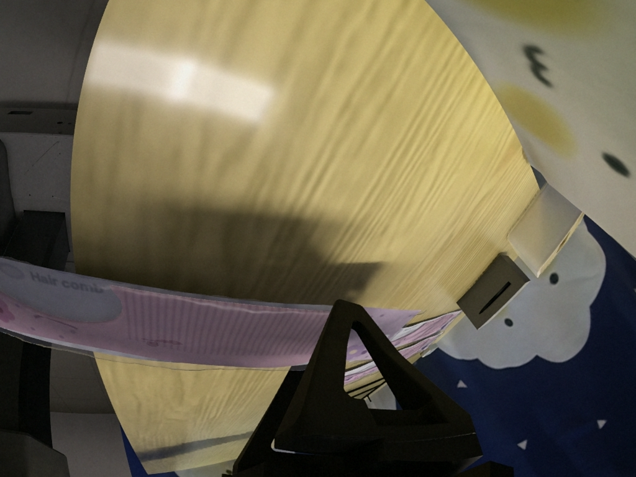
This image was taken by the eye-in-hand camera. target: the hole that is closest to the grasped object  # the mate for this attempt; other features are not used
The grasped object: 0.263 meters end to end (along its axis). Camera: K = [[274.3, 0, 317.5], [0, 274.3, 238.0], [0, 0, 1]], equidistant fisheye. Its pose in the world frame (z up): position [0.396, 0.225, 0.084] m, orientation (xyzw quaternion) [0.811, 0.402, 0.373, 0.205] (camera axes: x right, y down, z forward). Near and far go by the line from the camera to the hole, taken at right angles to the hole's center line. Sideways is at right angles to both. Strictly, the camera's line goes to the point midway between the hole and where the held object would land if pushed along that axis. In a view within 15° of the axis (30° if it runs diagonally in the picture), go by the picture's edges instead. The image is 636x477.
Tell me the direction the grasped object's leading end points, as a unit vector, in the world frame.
[0.79, 0.59, 0.17]
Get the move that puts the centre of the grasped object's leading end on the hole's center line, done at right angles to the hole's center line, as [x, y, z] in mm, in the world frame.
[0.1, -0.1, -0.4]
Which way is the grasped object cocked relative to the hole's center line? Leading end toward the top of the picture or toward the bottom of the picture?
down
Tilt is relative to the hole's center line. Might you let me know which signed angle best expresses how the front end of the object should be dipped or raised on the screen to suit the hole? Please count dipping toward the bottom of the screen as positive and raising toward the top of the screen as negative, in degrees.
-8°
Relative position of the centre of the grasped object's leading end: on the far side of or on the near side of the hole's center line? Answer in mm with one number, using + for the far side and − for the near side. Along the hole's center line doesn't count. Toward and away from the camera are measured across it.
-0.2
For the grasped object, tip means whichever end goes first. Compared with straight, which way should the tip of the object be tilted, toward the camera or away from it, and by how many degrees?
Away from the camera, 6°
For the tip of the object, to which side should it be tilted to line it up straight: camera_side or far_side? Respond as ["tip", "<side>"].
["tip", "far_side"]
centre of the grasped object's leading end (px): (396, 337)
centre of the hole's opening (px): (494, 298)
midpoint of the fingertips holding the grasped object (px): (323, 337)
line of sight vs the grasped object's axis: 44°
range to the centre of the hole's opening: 41.7 cm
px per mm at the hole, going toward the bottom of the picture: 0.7
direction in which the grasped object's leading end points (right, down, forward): [0.87, 0.15, 0.48]
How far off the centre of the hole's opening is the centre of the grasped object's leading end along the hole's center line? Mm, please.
Hard to tell at this size: roughly 210 to 253 mm. A closer look would help.
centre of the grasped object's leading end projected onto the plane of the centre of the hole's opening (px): (494, 298)
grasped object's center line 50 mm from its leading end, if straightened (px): (343, 353)
